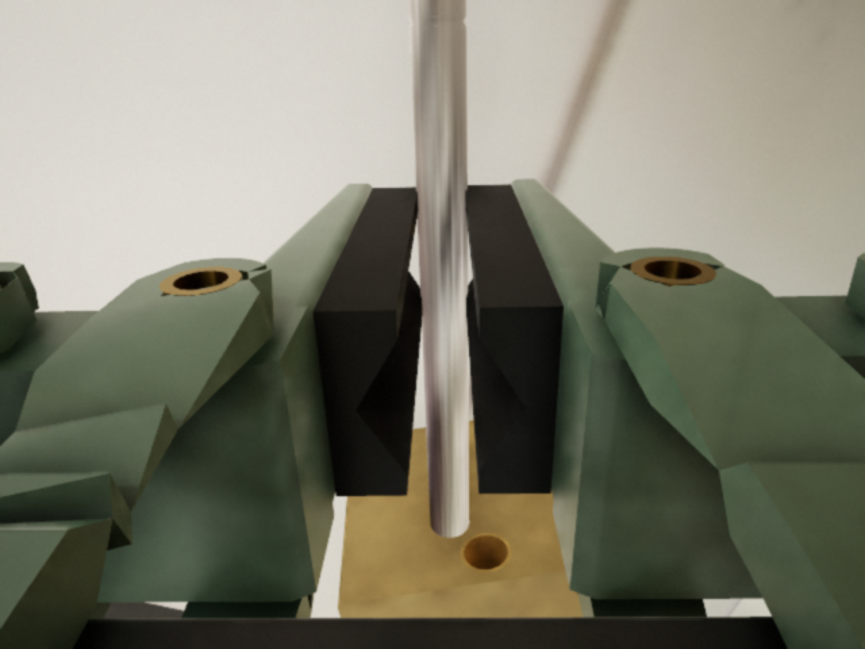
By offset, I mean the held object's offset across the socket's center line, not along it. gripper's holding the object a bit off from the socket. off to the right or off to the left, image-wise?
to the left

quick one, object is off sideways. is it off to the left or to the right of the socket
to the left

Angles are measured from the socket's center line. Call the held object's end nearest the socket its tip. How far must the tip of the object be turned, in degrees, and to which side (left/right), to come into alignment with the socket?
5 degrees, right

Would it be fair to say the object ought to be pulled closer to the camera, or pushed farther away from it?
pulled
